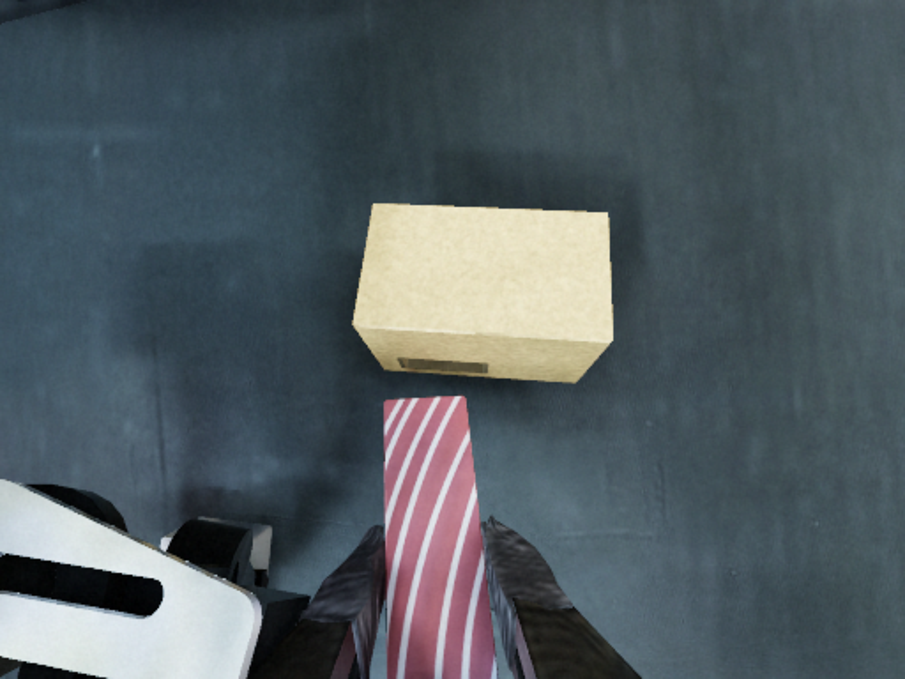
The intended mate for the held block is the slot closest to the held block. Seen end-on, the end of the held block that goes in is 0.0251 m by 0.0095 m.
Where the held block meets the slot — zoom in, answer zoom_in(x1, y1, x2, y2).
zoom_in(220, 239, 660, 679)
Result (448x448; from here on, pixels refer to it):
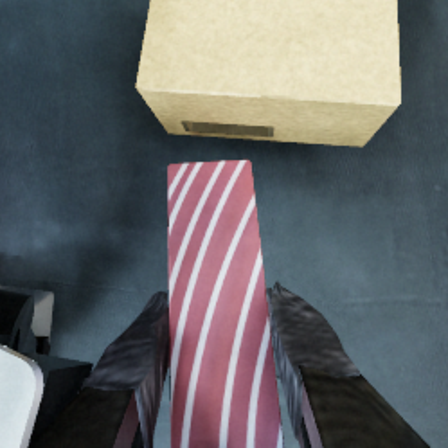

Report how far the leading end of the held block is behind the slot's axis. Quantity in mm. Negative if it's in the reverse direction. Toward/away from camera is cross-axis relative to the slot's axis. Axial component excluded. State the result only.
-1

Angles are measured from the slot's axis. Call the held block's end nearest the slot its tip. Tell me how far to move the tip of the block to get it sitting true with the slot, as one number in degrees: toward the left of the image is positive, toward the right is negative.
-9°

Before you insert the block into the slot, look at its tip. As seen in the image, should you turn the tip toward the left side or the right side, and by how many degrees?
The right side, 9 degrees

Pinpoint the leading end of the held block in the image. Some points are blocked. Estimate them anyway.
[209, 167]

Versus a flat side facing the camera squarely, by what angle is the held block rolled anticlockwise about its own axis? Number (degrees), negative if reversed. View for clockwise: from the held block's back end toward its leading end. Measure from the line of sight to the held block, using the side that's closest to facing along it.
0

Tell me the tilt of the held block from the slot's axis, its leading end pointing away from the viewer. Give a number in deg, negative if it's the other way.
+16

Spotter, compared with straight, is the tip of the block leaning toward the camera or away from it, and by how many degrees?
Away from the camera, 16°

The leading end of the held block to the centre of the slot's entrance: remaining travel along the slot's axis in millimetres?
13 mm

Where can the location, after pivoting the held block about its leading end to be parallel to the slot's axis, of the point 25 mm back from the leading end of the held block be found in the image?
[200, 251]

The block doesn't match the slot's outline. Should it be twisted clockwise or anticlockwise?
anticlockwise

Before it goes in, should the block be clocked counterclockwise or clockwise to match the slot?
counterclockwise

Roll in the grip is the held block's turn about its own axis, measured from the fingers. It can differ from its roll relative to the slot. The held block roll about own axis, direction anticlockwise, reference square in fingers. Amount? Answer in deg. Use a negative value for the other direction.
-3

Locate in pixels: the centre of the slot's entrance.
[228, 129]

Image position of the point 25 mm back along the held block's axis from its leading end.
[214, 247]

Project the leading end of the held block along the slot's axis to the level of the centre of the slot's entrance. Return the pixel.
[213, 126]

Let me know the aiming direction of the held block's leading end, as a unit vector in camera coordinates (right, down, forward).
[-0.09, -0.81, 0.57]
